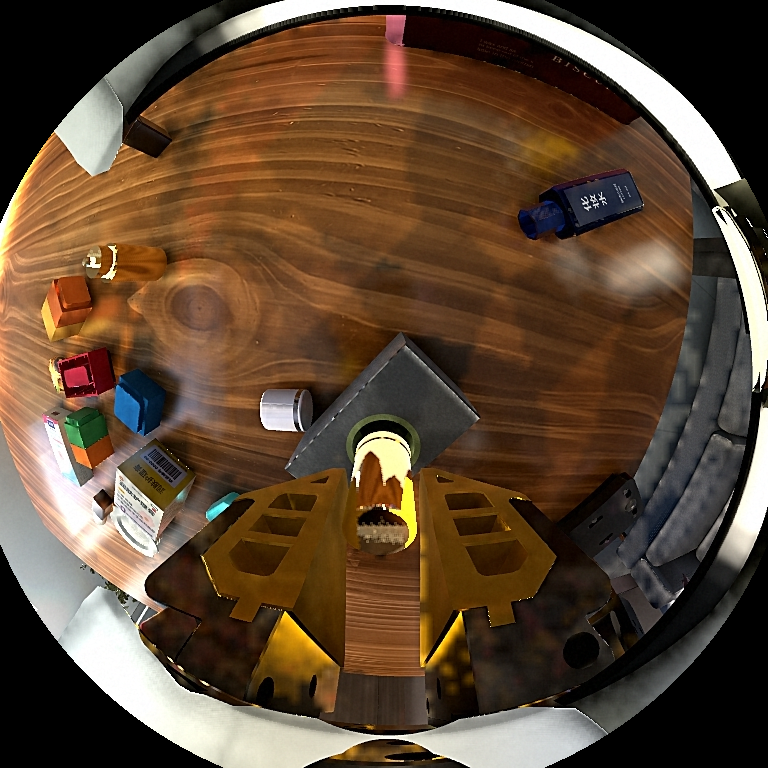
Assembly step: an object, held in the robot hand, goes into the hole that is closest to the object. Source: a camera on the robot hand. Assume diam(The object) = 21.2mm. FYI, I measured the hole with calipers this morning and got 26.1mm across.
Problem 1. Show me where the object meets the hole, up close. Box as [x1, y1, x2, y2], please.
[250, 360, 450, 560]
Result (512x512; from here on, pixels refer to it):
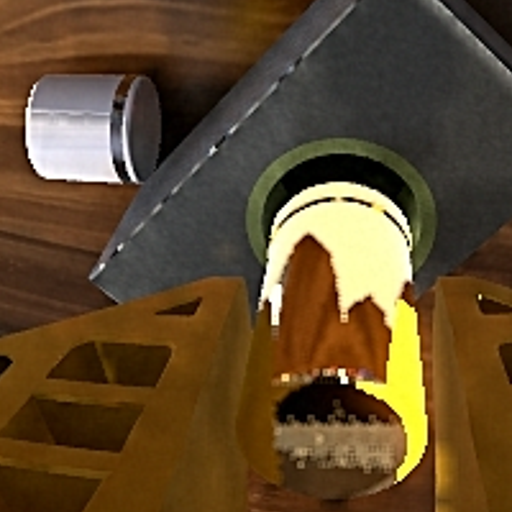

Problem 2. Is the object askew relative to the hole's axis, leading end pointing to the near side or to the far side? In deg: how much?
near side, 1 degree

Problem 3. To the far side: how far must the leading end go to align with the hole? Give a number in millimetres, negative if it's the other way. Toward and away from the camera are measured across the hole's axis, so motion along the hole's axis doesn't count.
2

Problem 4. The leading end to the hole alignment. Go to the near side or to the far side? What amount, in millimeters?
far side, 2 mm

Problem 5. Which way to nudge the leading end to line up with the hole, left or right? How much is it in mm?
0 mm
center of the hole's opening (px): (341, 225)
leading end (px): (340, 243)
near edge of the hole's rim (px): (343, 153)
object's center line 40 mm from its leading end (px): (332, 437)
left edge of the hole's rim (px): (261, 222)
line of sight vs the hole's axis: 30 degrees
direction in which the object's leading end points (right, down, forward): [0.02, -0.31, 0.95]
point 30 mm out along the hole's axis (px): (337, 340)
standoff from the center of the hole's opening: 9 mm
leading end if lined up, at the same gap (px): (340, 254)
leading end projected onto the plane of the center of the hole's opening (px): (341, 215)
